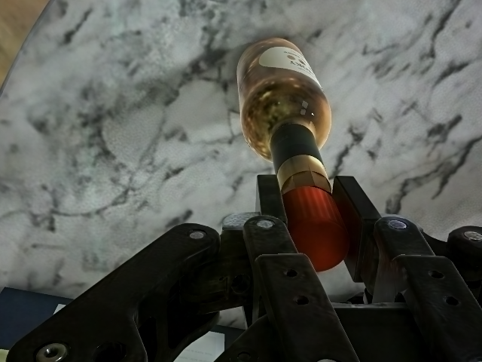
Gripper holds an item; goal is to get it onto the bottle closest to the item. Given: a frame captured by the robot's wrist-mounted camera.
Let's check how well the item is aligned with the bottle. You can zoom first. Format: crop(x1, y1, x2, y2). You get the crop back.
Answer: crop(230, 150, 380, 300)
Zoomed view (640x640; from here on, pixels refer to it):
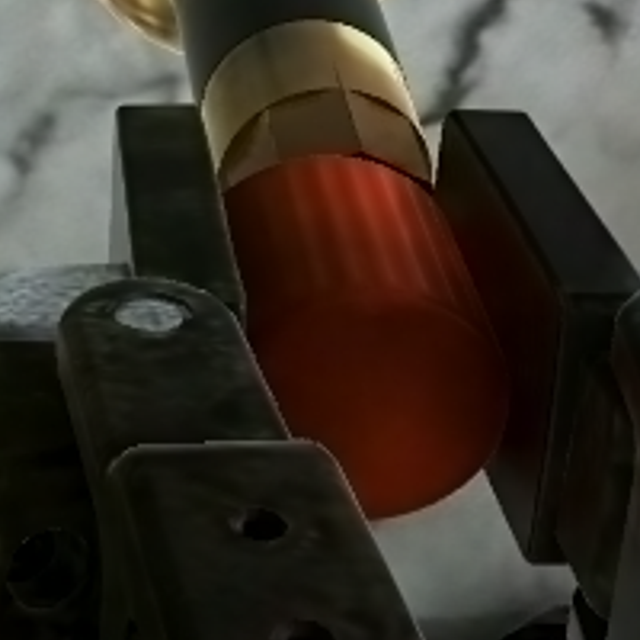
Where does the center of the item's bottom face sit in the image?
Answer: (319, 268)
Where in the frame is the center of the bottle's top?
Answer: (343, 243)
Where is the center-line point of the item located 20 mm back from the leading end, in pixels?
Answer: (361, 423)
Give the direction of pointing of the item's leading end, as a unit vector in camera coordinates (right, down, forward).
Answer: [-0.04, -0.53, 0.85]
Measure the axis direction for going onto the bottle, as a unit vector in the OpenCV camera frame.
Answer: [-0.02, -0.49, 0.87]
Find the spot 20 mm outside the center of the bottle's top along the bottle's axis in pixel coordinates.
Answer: (381, 378)
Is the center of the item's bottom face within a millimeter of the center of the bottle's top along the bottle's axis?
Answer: No
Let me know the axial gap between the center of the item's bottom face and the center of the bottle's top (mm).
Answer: 9 mm
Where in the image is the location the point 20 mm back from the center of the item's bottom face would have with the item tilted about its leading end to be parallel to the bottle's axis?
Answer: (356, 415)
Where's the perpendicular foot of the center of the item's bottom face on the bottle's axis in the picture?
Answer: (360, 304)
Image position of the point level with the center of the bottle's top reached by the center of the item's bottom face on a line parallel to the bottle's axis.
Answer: (304, 208)
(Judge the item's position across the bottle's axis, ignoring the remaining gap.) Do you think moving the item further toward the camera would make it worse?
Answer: Yes
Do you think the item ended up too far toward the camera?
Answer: Yes
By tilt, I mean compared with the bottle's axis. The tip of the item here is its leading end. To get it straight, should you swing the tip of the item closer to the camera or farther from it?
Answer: farther
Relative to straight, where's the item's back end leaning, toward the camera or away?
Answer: It's leaning away from the camera.
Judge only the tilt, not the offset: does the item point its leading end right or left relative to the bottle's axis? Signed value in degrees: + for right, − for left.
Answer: -1
